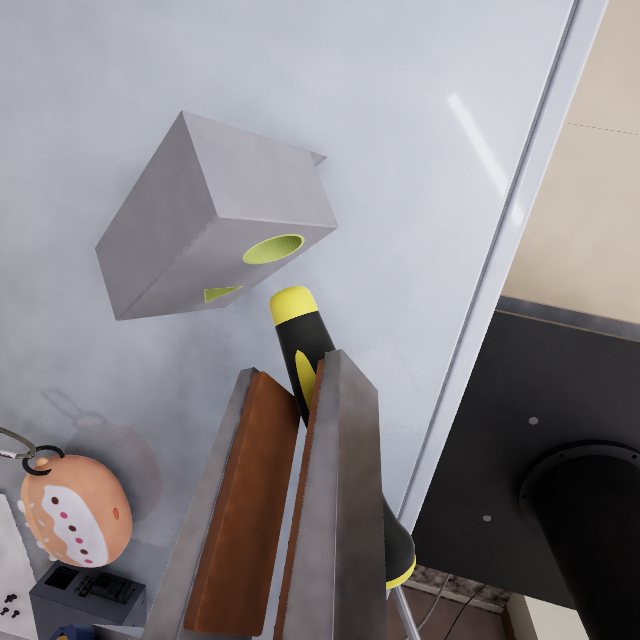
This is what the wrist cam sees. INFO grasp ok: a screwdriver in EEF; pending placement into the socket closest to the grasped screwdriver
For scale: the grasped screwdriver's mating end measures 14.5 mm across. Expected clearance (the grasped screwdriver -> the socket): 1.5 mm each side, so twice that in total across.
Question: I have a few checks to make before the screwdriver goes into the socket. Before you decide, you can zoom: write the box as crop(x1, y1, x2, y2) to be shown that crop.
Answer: crop(160, 180, 340, 360)
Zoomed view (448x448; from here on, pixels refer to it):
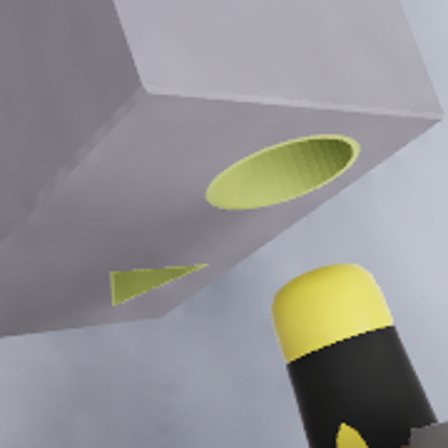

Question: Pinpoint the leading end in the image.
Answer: [313, 272]

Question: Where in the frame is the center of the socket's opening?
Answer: [283, 174]

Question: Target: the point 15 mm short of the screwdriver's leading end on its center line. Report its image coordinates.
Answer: [357, 391]

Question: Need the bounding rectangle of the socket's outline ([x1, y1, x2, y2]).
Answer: [212, 138, 352, 206]

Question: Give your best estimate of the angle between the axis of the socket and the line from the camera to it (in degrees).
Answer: 70.1

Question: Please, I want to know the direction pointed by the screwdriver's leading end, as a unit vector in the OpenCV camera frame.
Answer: [-0.35, -0.93, 0.07]

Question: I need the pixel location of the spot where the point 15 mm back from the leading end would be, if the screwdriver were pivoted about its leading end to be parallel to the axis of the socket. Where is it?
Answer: [356, 391]

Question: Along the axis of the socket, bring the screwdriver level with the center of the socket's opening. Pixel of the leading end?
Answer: [278, 176]

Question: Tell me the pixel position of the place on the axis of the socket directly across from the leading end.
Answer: [318, 270]

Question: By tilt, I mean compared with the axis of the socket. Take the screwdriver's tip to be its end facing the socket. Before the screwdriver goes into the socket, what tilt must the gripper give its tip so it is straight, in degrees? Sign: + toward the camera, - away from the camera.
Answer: -3.6°

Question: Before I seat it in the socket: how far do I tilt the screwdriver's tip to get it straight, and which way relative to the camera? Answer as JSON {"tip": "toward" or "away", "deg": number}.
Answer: {"tip": "away", "deg": 3.6}

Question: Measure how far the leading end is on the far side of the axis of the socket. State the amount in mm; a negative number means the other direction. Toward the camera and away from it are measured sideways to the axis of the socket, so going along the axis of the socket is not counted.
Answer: 0

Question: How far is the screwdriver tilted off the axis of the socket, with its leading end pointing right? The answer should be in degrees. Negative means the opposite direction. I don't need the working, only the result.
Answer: -0.5

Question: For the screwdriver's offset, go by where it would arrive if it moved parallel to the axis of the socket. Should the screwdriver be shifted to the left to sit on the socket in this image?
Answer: No

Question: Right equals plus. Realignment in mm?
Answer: 1 mm

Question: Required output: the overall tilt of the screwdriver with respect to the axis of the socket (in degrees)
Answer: 3.6
